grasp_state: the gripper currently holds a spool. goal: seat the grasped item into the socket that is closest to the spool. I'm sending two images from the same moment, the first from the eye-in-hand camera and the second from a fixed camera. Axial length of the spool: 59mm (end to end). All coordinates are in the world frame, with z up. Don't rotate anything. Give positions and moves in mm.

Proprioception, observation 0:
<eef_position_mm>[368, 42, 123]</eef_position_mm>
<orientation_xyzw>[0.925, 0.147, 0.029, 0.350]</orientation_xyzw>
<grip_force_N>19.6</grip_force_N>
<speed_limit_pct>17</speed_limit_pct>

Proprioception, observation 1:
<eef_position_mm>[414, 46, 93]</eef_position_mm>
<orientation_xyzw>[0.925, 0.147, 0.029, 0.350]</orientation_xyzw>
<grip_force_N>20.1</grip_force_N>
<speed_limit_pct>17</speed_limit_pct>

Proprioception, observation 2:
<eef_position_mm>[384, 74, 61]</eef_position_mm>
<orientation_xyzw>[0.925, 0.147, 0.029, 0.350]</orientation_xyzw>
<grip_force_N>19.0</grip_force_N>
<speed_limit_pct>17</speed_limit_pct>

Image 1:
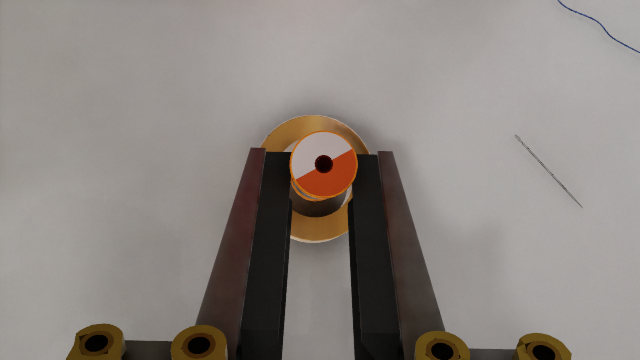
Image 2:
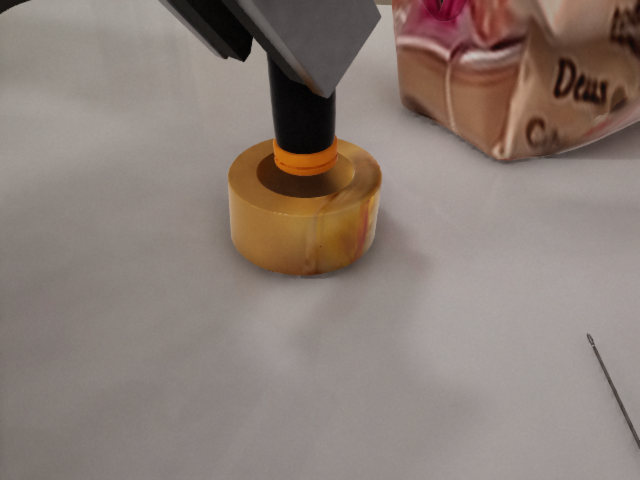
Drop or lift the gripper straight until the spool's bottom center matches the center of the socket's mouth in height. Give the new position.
[384, 74, 57]

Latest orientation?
[0.925, 0.147, 0.029, 0.350]

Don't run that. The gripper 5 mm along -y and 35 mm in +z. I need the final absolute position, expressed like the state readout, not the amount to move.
[384, 69, 96]

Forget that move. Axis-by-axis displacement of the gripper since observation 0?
[16, 32, -62]
